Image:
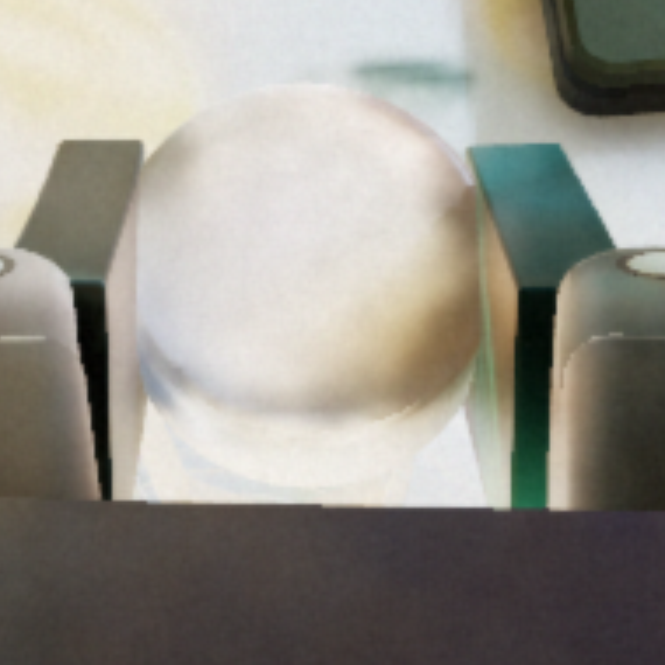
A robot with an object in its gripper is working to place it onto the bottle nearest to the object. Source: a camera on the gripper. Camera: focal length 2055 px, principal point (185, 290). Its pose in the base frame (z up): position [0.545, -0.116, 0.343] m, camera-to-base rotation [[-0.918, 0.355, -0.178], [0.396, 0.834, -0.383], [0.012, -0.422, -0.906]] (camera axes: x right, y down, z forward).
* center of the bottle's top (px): (278, 390)
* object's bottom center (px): (304, 318)
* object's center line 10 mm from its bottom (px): (306, 272)
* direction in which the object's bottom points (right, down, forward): [0.04, 0.36, 0.93]
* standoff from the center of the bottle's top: 3.2 mm
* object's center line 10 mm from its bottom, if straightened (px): (313, 263)
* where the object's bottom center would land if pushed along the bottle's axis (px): (302, 335)
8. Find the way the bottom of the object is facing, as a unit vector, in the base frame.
[-0.08, -0.04, -1.00]
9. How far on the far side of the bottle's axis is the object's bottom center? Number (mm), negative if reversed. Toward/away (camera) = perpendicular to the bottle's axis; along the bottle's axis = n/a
+5.1
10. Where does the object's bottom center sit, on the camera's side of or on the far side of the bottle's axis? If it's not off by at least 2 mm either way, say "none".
far side
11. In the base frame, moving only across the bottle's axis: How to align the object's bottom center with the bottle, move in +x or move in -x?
+x
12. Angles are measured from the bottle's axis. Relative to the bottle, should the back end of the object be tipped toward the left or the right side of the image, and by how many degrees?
Toward the right side, 2 degrees
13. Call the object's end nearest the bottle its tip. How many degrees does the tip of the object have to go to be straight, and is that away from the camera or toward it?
5°, toward the camera
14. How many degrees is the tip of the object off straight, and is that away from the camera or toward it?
5°, away from the camera
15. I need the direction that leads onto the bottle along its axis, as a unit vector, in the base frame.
[0.00, 0.00, -1.00]
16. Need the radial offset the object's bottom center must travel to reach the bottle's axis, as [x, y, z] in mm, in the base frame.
[3.8, 3.6, 0.0]
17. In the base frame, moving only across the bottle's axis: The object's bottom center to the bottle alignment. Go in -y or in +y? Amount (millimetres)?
3.6 mm +y
